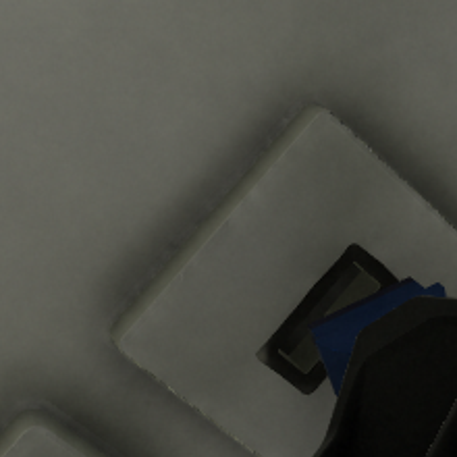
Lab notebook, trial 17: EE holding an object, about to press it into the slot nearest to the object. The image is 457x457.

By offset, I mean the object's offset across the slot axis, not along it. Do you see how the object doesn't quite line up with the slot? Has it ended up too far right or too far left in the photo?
It's ended up too far right.
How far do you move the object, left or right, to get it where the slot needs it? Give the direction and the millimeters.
2.6 mm left
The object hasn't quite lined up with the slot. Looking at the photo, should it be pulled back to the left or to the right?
It should be pulled back to the left.
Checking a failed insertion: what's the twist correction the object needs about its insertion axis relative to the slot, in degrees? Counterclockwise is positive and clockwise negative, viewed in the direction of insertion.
27°
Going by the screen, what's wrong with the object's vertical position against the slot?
It's high
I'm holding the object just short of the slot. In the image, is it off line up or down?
up
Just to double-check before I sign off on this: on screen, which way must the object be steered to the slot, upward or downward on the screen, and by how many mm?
Downward, 2.7 mm
